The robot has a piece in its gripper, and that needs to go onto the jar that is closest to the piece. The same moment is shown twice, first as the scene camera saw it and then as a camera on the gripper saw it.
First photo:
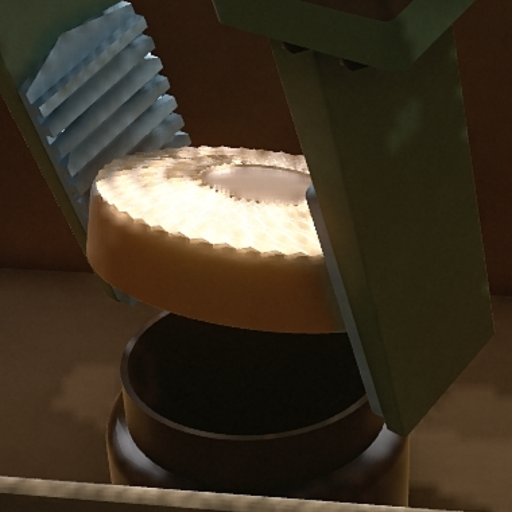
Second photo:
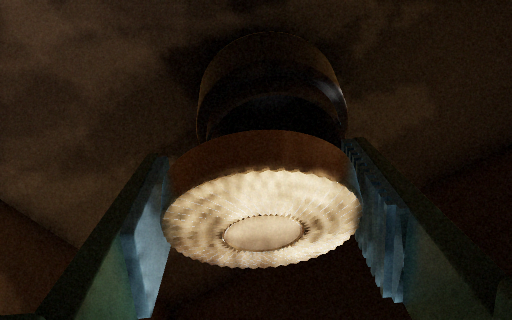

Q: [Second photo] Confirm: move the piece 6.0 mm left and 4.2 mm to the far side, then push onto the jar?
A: Not yet. That move goes the wrong way. Tilt the piece's back end 15° to the near side, pivoting on its leading end. Shift the piece 6.0 mm right and 4.2 mm to the far side. Then guide it straight on.
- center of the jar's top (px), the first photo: x=253, y=358
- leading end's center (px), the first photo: x=258, y=267
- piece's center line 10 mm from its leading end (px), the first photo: x=266, y=207
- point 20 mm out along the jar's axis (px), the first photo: x=248, y=257
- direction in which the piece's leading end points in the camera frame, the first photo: [-0.11, 0.90, 0.41]
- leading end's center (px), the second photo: x=259, y=191
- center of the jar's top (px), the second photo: x=275, y=153
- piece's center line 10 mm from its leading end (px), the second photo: x=262, y=222
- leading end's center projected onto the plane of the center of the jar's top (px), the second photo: x=256, y=144
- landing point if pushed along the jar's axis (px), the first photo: x=264, y=381
